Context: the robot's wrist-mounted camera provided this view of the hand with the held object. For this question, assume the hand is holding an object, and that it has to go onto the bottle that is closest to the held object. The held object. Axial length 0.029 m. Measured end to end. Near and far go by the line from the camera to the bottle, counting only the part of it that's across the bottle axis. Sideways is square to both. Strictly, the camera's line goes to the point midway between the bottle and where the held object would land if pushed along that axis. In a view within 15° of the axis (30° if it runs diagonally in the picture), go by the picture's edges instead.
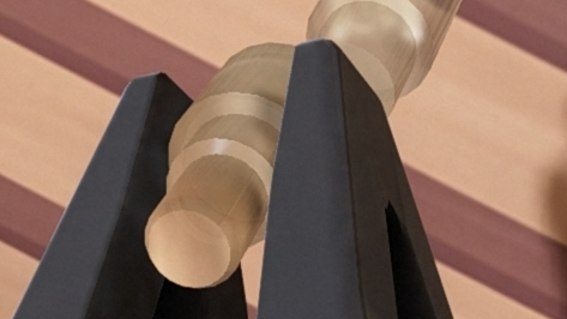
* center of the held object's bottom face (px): [279, 110]
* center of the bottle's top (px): [343, 89]
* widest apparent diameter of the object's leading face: 144 px
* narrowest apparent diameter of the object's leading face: 128 px
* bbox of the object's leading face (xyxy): [210, 43, 349, 175]
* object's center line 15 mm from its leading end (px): [236, 175]
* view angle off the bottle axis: 31°
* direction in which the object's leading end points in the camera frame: [0.21, -0.33, 0.92]
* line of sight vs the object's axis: 27°
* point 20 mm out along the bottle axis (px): [284, 192]
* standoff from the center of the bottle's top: 6.4 mm
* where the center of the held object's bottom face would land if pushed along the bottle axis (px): [298, 80]
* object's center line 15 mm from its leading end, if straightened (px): [228, 189]

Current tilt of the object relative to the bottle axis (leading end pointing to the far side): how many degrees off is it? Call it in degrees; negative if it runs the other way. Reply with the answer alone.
6

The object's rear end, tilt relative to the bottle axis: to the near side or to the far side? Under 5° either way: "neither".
near side

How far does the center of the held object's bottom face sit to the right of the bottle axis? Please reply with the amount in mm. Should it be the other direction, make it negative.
-4.4

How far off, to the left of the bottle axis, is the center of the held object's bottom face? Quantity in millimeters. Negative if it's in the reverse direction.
4.4
